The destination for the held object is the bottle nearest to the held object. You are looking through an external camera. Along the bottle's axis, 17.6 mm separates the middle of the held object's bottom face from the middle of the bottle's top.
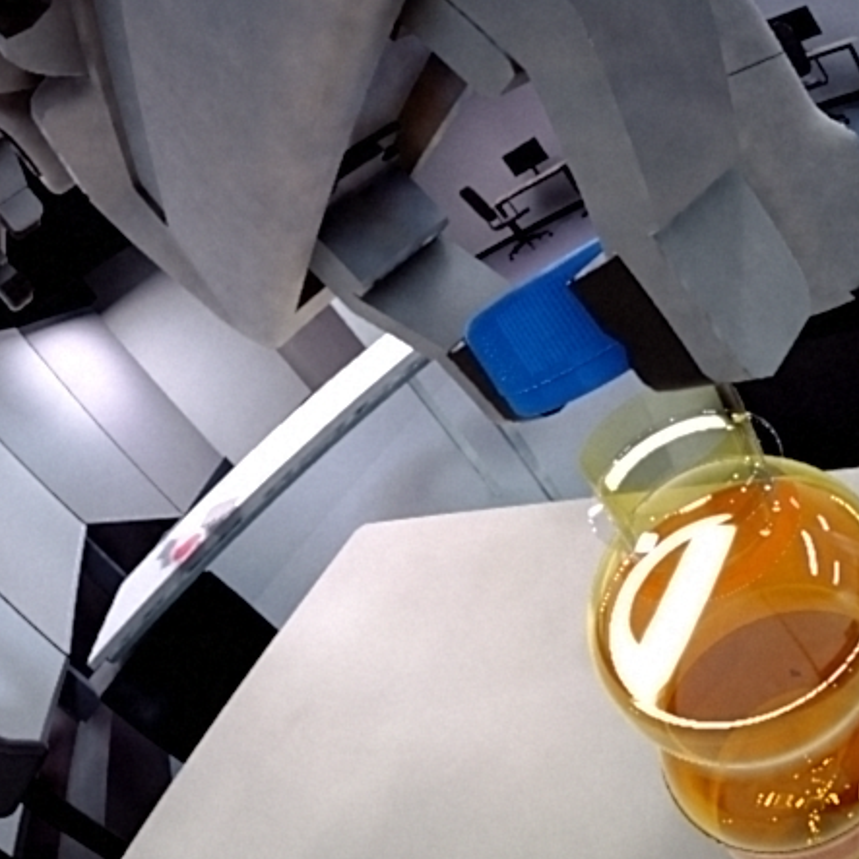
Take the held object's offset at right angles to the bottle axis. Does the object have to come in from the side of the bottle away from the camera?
Yes
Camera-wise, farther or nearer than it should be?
Farther
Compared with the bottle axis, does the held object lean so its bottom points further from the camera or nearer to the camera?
nearer
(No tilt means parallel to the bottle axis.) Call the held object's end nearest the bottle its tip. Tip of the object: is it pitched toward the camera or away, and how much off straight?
Toward, 10°
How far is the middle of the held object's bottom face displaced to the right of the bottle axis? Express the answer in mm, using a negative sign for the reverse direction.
-2.0
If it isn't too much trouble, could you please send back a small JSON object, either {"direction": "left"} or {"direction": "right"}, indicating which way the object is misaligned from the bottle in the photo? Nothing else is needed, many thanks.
{"direction": "left"}
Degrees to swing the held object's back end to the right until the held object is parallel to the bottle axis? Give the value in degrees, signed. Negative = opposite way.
1
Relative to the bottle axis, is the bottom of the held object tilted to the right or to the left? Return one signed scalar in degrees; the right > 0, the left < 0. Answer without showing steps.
1
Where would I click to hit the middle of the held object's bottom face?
(603,361)
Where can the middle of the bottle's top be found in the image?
(673,459)
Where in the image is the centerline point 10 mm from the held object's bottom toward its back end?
(563,299)
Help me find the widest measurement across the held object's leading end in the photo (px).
202
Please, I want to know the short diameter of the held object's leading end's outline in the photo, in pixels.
39
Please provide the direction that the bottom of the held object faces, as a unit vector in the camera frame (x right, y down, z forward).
[0.57, 0.77, 0.30]
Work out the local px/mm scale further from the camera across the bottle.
3.7
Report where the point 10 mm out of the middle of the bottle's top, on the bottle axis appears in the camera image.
(644,404)
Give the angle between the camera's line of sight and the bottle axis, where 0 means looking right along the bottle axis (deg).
58
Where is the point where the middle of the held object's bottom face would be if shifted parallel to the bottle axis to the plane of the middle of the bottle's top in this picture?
(657,458)
